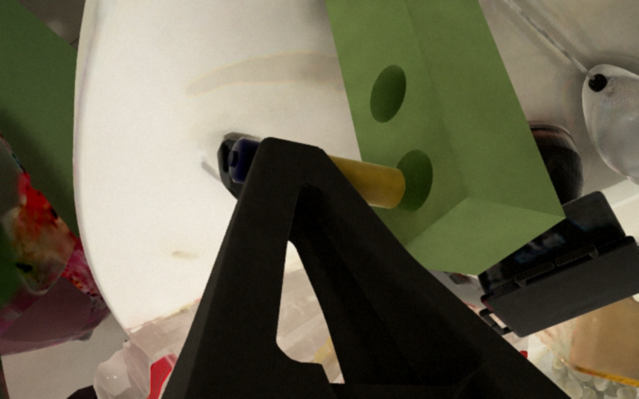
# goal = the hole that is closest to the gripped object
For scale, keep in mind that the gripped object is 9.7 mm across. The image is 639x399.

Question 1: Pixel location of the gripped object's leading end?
[395, 189]

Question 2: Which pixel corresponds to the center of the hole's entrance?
[411, 181]

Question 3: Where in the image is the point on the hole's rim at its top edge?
[418, 149]

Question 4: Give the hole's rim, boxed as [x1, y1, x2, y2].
[391, 149, 432, 213]

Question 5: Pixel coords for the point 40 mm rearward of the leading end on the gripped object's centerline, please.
[239, 159]

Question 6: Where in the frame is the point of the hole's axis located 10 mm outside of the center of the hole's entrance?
[377, 174]

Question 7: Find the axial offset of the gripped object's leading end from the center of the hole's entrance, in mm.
2.8 mm

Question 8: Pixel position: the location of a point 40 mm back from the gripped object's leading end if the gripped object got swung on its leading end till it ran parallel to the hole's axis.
[244, 158]

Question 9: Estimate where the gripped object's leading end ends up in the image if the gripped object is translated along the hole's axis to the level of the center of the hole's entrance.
[404, 190]

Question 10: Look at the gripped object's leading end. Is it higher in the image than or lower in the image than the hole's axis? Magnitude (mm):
Lower, 2.6 mm

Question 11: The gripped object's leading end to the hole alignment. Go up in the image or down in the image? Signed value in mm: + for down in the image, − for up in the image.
-2.6

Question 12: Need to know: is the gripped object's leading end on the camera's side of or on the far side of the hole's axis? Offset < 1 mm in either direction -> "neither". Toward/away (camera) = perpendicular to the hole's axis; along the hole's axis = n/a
Far side

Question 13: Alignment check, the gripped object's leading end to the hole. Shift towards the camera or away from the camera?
Towards

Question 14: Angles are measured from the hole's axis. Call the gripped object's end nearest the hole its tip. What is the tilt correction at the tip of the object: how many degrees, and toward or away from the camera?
4° away from the camera

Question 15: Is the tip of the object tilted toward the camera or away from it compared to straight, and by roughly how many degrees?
Toward the camera, 4°
